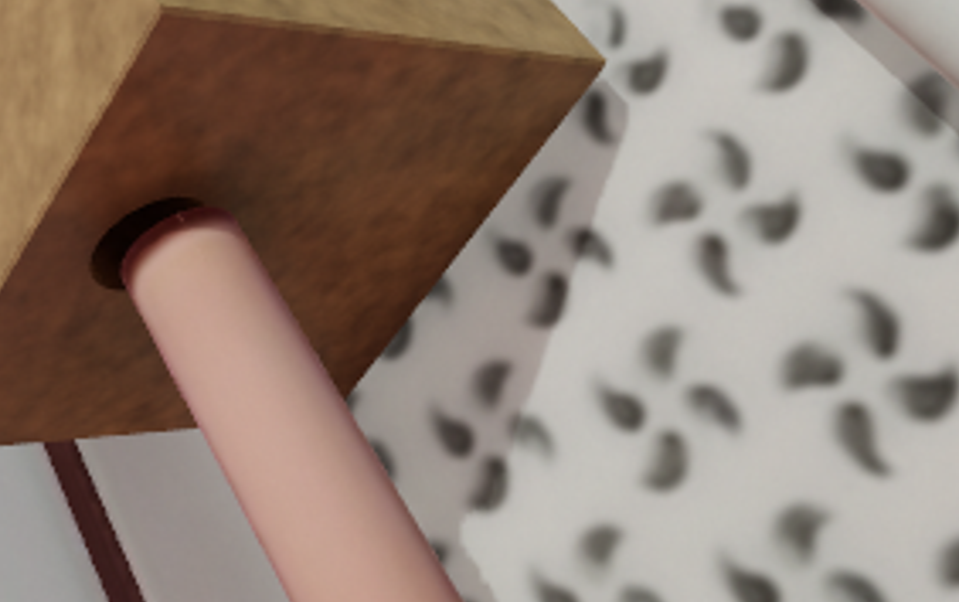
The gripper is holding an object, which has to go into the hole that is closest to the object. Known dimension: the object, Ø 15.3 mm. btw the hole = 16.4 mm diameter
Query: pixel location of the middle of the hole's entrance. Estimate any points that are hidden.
(152, 244)
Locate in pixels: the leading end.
(179, 249)
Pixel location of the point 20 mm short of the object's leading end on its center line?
(255, 385)
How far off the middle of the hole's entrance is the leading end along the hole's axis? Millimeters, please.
3 mm
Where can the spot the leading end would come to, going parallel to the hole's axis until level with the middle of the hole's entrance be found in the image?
(170, 233)
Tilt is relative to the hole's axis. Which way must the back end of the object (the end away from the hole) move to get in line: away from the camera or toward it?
Toward it
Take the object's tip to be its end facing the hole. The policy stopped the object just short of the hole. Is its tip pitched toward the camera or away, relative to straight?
Its tip is pitched toward the camera.
